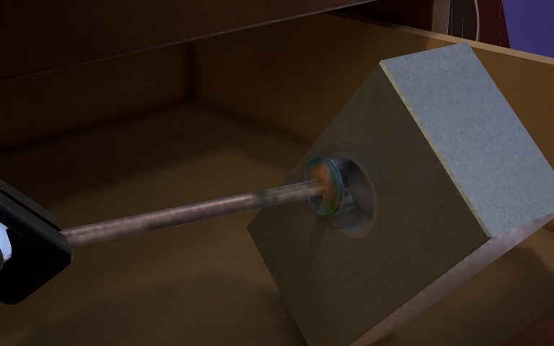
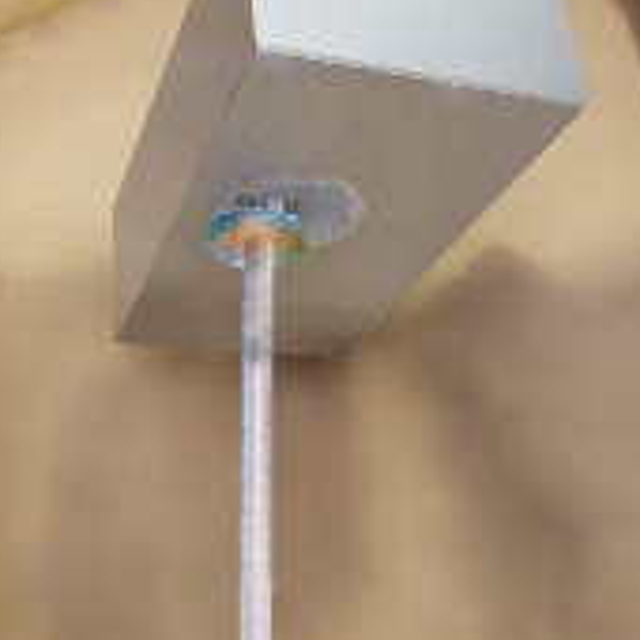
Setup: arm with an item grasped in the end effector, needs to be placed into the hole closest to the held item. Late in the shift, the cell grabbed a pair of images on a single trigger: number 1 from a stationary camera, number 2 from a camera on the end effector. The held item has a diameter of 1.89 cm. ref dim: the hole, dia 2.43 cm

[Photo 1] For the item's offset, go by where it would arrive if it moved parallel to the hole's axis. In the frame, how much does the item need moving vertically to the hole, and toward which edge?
4.6 mm, toward the bottom edge

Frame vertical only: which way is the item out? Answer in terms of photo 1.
Toward the top

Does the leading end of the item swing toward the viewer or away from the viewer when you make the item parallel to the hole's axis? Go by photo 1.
away

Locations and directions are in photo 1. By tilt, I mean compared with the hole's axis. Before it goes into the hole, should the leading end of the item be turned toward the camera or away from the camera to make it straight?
away

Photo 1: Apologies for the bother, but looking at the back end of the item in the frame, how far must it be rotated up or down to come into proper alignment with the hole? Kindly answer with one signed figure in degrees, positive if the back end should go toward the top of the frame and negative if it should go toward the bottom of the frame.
-5°

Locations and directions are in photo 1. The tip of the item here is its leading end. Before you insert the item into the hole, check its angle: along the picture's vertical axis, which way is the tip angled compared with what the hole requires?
Down

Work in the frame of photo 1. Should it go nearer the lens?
Yes
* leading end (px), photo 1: [325, 185]
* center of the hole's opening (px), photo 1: [346, 195]
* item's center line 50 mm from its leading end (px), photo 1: [181, 215]
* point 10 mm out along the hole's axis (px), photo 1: [321, 203]
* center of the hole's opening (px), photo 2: [289, 215]
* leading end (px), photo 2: [257, 235]
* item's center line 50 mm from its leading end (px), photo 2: [256, 504]
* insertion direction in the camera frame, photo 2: [-0.10, -0.89, 0.44]
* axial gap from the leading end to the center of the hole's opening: 0.35 cm
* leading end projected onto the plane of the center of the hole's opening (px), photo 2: [256, 218]
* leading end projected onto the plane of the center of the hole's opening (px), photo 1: [334, 183]
